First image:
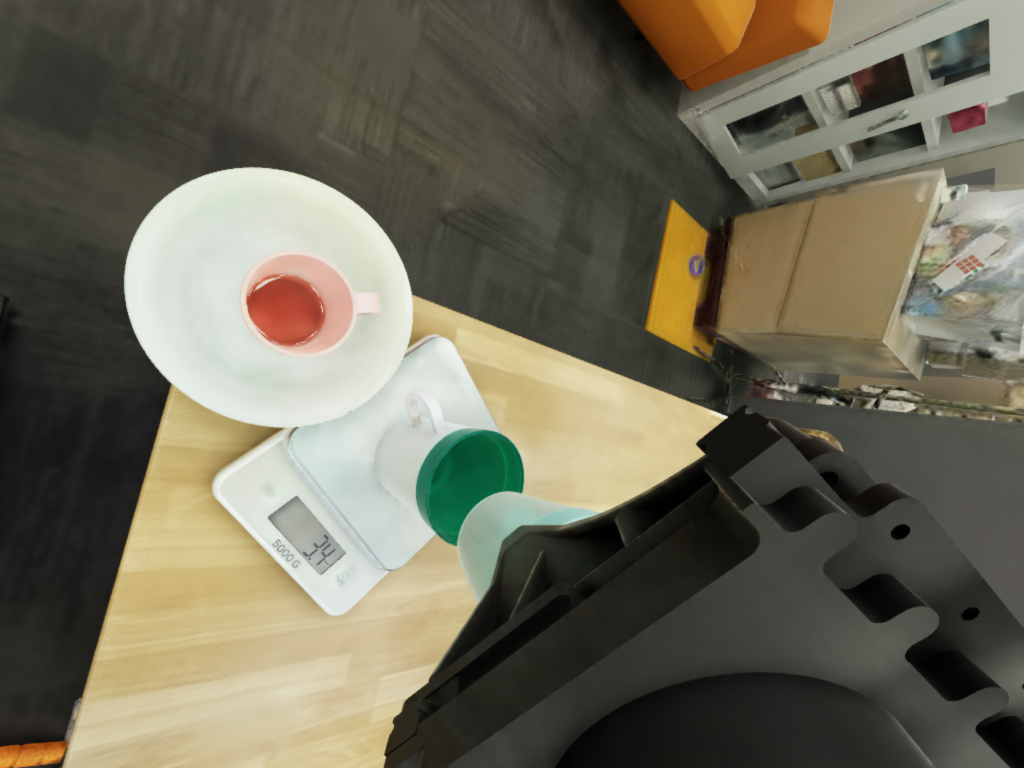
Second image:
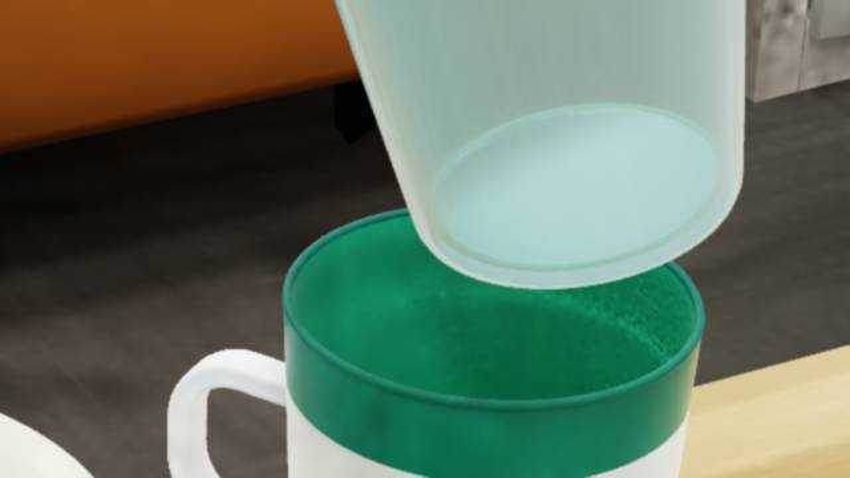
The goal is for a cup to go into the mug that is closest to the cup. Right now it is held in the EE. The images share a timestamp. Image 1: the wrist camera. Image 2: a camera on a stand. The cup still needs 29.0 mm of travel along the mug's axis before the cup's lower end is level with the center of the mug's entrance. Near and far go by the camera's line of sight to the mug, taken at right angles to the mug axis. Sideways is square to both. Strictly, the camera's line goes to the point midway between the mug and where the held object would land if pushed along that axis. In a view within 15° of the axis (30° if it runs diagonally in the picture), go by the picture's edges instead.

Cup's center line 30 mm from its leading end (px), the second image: (553, 44)
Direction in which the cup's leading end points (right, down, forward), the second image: [0.16, 0.83, 0.54]
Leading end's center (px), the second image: (578, 198)
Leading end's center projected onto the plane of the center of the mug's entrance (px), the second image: (566, 349)
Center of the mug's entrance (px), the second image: (493, 297)
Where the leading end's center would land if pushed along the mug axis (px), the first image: (474, 521)
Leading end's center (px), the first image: (501, 538)
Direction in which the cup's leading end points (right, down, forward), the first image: [-0.44, 0.00, 0.90]

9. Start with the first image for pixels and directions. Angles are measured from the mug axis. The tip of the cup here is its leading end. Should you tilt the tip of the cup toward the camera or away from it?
toward
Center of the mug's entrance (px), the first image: (479, 488)

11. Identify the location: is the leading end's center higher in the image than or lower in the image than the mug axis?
Lower
